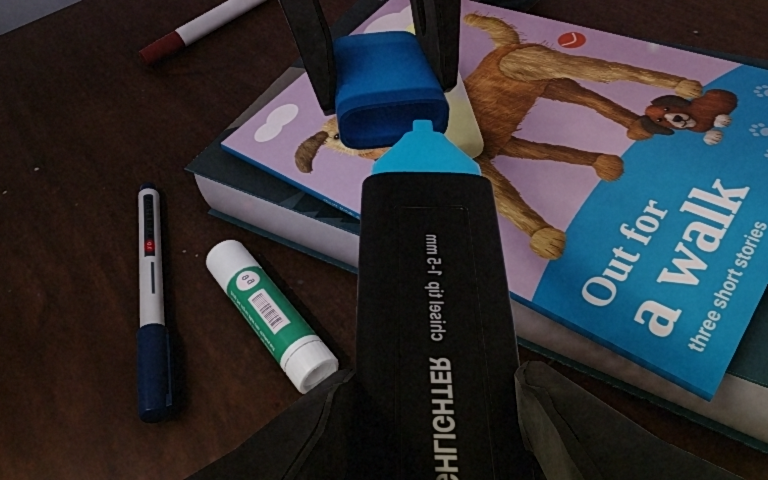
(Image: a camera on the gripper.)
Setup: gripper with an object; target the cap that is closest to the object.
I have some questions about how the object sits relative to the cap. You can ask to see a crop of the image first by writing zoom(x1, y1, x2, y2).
zoom(280, 0, 550, 270)
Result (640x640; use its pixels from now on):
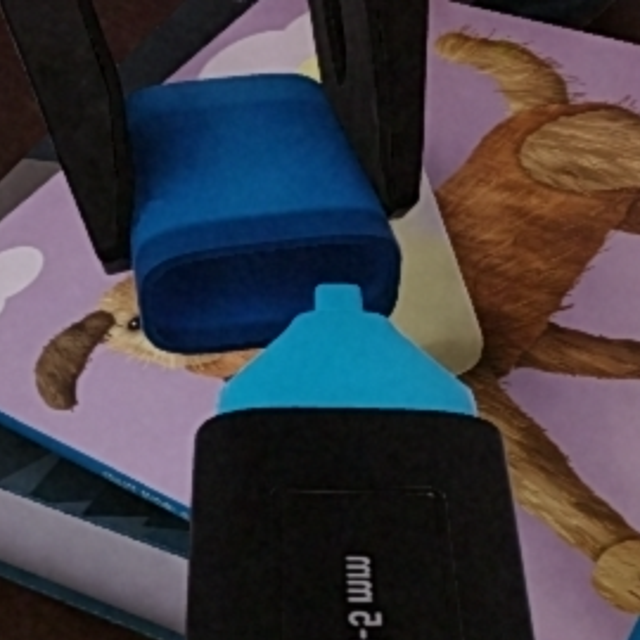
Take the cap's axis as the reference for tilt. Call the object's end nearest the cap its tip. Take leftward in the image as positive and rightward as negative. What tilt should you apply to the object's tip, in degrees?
10°
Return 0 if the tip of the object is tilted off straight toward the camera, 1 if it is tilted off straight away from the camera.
1
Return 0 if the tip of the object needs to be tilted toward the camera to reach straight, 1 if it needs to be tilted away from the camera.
0
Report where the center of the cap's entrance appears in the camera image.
(272, 295)
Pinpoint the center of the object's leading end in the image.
(337, 288)
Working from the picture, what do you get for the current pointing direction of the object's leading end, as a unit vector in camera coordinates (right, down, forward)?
[0.01, -0.75, 0.66]
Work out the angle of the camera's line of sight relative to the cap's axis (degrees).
40 degrees
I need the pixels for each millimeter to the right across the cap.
9.9
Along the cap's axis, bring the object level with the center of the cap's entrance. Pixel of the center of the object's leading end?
(334, 281)
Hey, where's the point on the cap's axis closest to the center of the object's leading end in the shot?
(274, 303)
